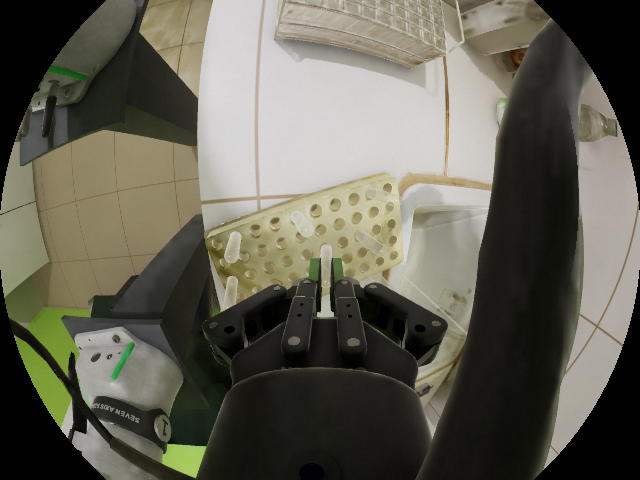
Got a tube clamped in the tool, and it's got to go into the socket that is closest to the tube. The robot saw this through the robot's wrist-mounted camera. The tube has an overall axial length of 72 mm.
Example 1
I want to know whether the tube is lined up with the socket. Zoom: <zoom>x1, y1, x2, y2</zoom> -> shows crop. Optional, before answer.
<zoom>280, 210, 380, 310</zoom>
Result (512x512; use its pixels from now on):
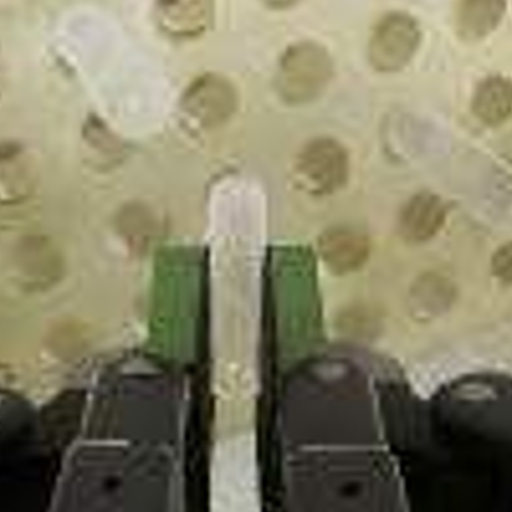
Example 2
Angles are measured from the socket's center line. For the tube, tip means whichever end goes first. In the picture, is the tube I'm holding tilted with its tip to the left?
No
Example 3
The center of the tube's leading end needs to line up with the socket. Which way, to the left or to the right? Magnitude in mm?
0 mm
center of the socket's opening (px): (231, 195)
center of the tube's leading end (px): (237, 199)
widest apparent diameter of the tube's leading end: 55 px
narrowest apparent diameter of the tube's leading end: 51 px
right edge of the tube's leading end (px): (264, 200)
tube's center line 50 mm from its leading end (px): (235, 313)
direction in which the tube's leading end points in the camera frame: [0.03, -0.34, 0.94]
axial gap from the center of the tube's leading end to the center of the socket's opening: 3 mm
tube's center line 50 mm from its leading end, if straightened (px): (328, 309)
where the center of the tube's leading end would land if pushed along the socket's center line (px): (233, 195)
